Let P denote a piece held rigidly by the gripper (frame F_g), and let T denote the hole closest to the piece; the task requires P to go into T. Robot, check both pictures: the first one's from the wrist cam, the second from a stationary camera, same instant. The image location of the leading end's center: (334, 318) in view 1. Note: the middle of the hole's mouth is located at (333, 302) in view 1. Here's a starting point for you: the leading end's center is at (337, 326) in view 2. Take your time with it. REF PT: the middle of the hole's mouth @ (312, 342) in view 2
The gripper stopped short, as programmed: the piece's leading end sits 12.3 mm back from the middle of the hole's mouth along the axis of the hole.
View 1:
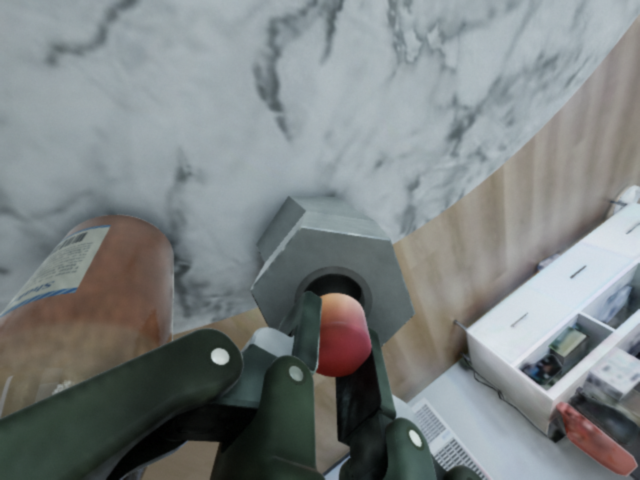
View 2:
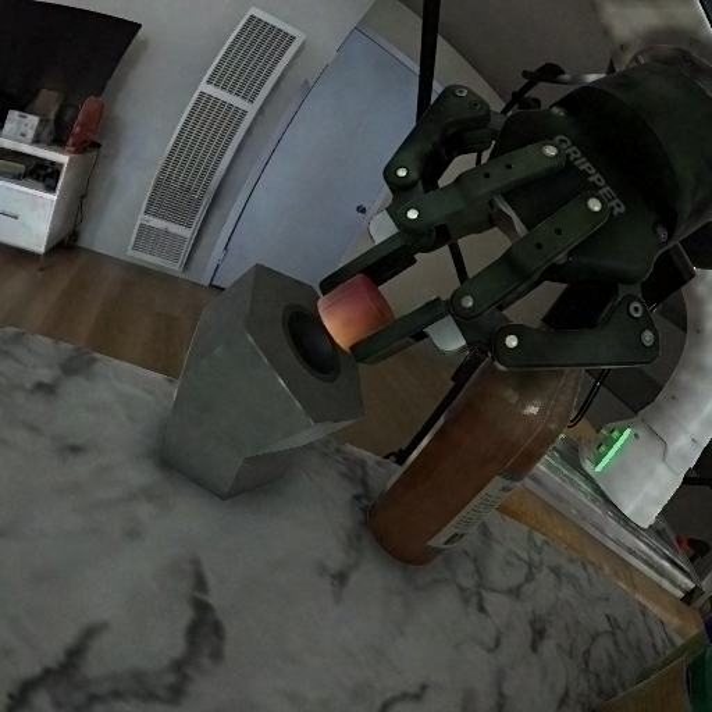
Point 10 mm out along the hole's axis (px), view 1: (334, 314)
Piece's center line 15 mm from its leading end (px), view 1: (335, 344)
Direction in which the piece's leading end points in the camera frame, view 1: [0.01, -0.35, 0.93]
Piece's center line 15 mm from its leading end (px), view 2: (369, 305)
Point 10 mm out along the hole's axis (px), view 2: (332, 329)
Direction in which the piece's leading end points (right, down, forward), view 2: [-0.81, 0.49, 0.31]
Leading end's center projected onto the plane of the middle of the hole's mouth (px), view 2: (313, 341)
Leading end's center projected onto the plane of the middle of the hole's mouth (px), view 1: (333, 303)
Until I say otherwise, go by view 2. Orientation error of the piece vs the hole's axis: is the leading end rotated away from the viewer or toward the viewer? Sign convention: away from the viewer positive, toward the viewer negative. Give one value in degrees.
-4
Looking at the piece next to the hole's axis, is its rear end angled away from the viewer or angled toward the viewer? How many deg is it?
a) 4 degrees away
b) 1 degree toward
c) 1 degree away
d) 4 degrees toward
a
